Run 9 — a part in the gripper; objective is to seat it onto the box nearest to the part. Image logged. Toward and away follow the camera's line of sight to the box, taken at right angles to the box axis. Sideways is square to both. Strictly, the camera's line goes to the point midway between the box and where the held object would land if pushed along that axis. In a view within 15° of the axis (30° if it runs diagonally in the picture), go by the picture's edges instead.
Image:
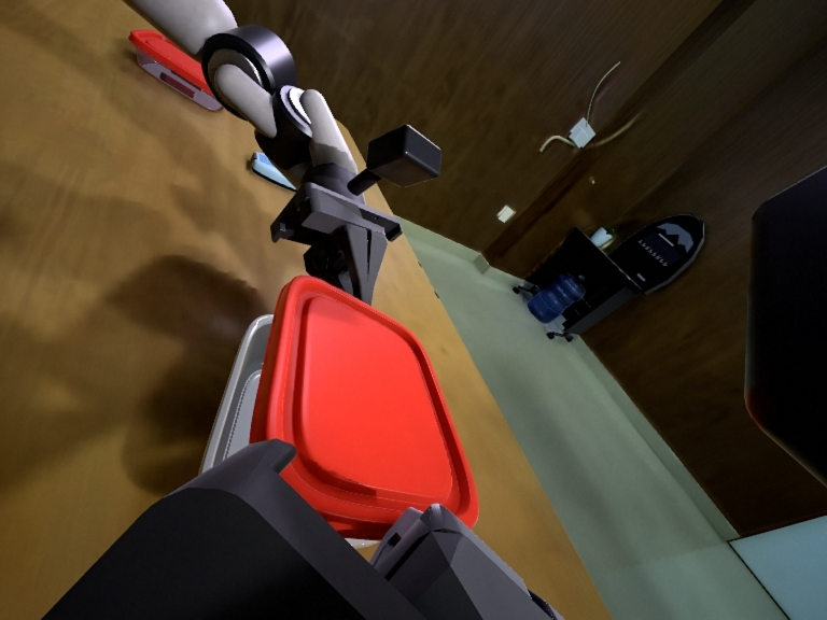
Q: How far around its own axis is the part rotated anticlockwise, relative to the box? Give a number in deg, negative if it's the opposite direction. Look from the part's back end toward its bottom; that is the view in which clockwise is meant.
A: -1
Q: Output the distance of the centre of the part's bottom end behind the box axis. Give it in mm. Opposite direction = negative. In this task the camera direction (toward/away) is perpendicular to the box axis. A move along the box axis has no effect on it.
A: -5
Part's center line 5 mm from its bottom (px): [373, 380]
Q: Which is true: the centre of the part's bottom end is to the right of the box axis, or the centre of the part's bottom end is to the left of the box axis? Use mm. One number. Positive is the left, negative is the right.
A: -10
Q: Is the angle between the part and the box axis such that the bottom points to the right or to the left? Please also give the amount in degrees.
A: 0°
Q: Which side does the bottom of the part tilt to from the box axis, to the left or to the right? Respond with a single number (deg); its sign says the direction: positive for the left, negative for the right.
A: 0
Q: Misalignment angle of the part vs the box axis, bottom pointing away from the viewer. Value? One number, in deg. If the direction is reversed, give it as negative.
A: -11
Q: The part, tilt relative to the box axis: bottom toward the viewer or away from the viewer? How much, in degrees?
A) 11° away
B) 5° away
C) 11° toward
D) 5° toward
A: C
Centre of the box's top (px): [321, 410]
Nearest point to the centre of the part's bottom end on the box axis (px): [360, 369]
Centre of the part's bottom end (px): [368, 386]
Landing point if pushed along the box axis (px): [327, 426]
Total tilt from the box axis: 11°
